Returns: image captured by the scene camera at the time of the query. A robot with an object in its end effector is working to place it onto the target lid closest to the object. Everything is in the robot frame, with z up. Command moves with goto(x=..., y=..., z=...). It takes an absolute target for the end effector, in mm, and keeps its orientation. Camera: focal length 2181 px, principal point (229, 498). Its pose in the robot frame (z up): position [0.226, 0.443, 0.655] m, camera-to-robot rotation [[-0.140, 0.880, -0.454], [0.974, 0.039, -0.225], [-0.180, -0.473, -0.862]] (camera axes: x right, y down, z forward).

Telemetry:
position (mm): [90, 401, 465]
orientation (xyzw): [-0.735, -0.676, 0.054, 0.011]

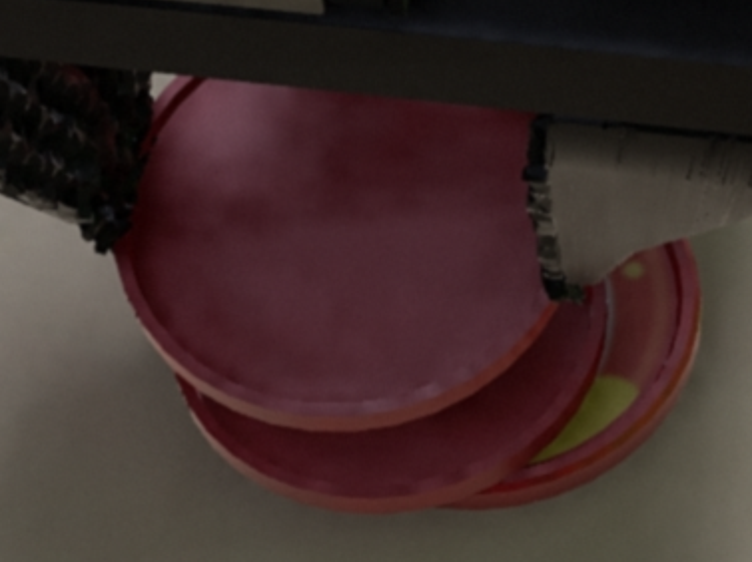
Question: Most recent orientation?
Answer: [-0.735, -0.676, 0.054, 0.011]
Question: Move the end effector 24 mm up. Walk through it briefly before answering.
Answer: Now at [90, 401, 465]
Move by [0, 0, 24]
x: 90 + 0 = 90
y: 401 + 0 = 401
z: 465 + 24 = 489
Answer: goto(x=90, y=401, z=489)
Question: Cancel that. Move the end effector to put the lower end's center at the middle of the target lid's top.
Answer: goto(x=90, y=403, z=450)
